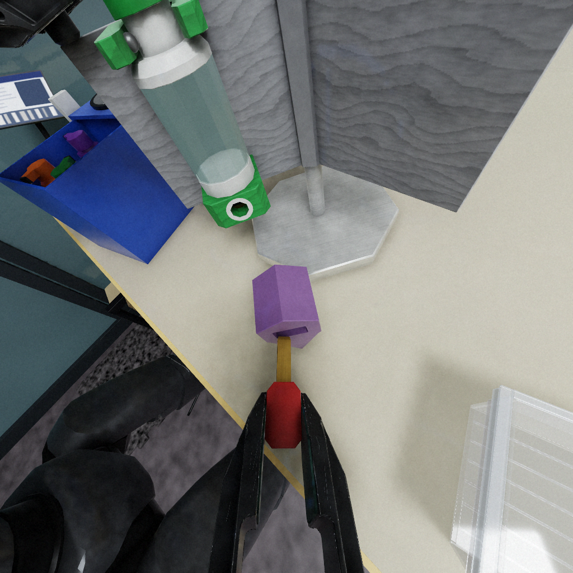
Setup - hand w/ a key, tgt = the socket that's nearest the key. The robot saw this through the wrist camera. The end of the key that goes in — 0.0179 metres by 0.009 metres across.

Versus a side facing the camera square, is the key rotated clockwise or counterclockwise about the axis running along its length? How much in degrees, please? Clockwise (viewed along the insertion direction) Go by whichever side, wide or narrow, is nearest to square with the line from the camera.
clockwise, 2.4°
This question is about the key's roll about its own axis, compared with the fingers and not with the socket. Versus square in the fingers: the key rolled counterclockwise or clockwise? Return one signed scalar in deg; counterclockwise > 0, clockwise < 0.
0.9
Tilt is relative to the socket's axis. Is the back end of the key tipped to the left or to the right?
left
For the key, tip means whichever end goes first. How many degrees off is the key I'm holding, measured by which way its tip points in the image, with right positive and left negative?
8.3°
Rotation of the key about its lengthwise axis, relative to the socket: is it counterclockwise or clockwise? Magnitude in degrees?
clockwise, 15.5°
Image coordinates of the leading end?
x=284, y=336
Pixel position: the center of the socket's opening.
x=290, y=332
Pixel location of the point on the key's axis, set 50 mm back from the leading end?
x=283, y=424
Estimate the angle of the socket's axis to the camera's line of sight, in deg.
72.4°
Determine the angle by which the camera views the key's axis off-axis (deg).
73.4°
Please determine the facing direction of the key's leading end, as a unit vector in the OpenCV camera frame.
[0.00, -0.87, 0.50]
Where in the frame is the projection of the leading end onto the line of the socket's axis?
x=291, y=335
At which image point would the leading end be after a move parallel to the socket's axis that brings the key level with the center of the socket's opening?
x=283, y=333
